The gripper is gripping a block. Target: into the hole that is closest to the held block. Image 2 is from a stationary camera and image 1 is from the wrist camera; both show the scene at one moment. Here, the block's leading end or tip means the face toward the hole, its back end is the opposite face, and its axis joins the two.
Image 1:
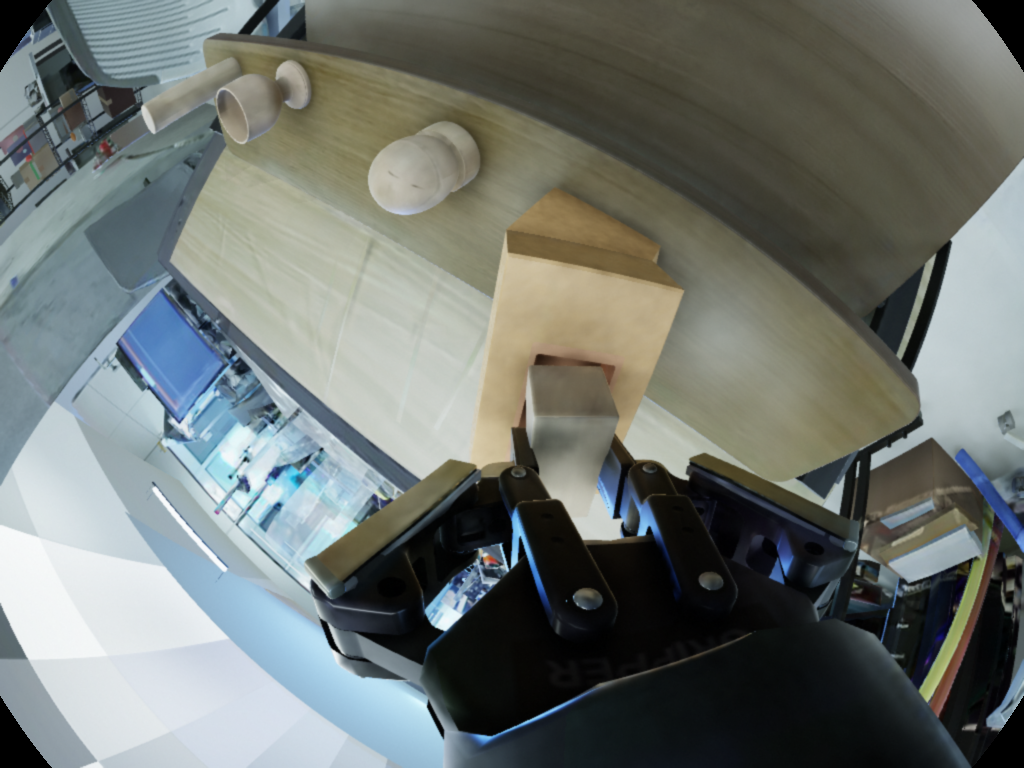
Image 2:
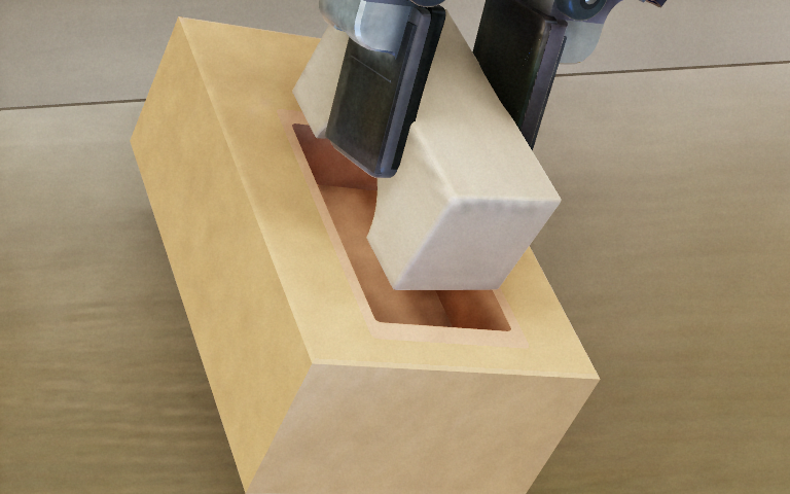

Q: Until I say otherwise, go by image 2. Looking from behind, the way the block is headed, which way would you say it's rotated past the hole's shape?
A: Counterclockwise.
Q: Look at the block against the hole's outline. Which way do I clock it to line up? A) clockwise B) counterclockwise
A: A
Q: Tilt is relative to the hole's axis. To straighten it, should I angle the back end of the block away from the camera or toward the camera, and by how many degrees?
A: Away from the camera, 3 degrees
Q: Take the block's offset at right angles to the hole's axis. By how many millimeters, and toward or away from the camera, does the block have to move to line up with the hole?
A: 2.1 mm toward the camera.
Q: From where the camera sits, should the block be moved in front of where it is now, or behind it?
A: in front
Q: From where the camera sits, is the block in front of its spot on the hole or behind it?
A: behind
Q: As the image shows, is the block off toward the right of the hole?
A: No
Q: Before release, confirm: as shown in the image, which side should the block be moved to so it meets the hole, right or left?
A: Right
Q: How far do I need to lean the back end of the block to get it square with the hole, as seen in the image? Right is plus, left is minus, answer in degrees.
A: -4°
